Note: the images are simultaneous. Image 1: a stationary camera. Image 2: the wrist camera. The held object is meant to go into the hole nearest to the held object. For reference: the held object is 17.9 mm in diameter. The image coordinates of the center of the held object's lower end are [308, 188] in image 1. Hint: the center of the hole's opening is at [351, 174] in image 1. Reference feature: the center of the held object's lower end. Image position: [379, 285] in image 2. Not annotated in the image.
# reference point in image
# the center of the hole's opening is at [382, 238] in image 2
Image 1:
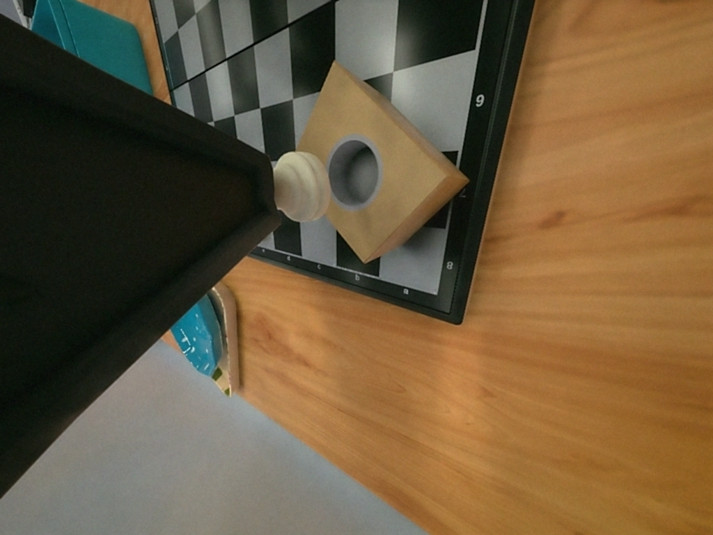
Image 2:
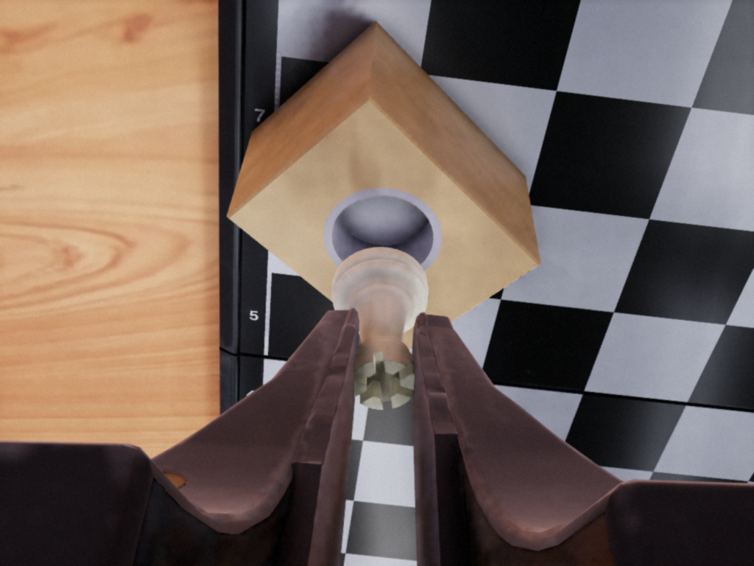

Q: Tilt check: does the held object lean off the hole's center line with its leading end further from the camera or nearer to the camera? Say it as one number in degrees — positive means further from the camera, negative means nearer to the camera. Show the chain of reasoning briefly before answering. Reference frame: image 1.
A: If it were straight, the held object would be seen about 46° from end-on
It's seen about 49° from end-on
Its rear end leans 49 - 46 = 3° further from the camera, so its leading end points nearer to the camera
Final answer: -3
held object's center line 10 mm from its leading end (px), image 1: [277, 189]
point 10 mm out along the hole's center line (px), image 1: [333, 172]
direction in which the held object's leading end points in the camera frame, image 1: [0.60, -0.31, 0.74]
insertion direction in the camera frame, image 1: [0.56, -0.27, 0.78]
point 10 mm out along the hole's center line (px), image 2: [380, 267]
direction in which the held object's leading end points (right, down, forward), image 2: [-0.02, -0.60, 0.80]
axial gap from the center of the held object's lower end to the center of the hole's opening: 21.5 mm
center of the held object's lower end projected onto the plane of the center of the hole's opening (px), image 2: [383, 219]
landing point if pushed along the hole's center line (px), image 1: [352, 188]
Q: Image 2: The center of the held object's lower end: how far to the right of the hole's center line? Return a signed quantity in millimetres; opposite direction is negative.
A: 0.0
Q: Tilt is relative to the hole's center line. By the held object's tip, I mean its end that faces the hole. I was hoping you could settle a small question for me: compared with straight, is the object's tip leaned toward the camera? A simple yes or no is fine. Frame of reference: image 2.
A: No
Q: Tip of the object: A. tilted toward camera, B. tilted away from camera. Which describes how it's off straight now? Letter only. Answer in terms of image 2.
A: B
